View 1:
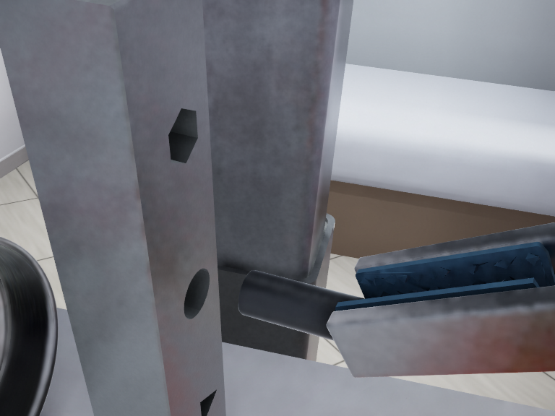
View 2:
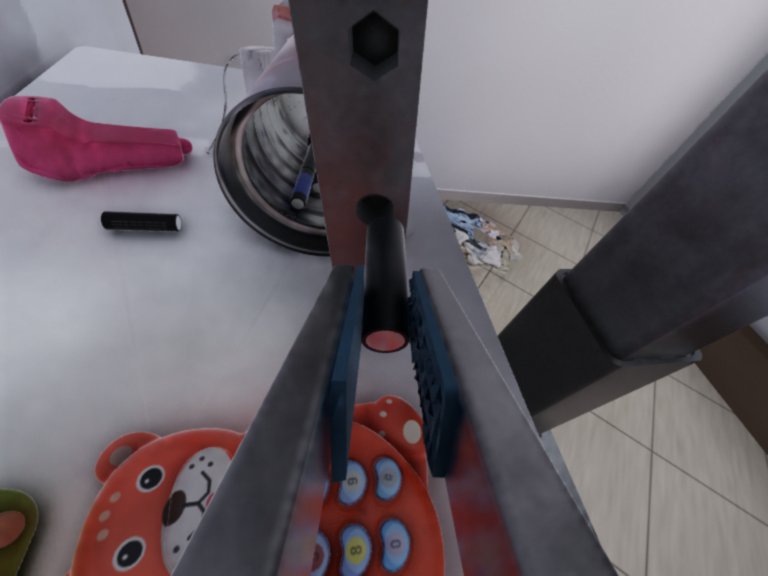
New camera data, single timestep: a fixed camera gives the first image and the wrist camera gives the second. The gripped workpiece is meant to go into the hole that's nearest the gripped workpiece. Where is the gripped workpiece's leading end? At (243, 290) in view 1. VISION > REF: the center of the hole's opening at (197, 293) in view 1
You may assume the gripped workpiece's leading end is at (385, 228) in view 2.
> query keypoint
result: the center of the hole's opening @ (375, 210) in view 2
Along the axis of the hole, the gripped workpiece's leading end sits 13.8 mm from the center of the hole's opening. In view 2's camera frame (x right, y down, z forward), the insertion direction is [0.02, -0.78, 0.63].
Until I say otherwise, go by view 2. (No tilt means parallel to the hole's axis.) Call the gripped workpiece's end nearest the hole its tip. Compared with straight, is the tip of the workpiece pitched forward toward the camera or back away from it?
The tip is pitched back away from the camera.

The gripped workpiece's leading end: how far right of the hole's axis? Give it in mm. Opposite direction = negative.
4.5

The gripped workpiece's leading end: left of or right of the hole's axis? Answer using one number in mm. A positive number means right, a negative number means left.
4.5

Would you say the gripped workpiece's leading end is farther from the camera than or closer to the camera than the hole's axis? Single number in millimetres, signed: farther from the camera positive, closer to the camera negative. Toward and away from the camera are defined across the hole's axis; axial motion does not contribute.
-2.6

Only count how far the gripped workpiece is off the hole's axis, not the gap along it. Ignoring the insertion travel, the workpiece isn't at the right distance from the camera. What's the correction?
Move it farther from the camera.

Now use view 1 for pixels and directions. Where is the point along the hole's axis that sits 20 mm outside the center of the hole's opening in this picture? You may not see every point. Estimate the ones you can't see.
(255, 312)

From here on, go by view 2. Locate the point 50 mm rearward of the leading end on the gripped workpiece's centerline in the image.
(385, 340)

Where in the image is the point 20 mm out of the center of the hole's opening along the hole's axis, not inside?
(373, 243)

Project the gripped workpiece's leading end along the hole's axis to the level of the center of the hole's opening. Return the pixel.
(385, 206)

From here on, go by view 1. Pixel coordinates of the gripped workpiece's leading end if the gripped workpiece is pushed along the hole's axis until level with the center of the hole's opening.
(203, 278)

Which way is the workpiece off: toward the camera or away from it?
Away from the camera, 1.2 mm.
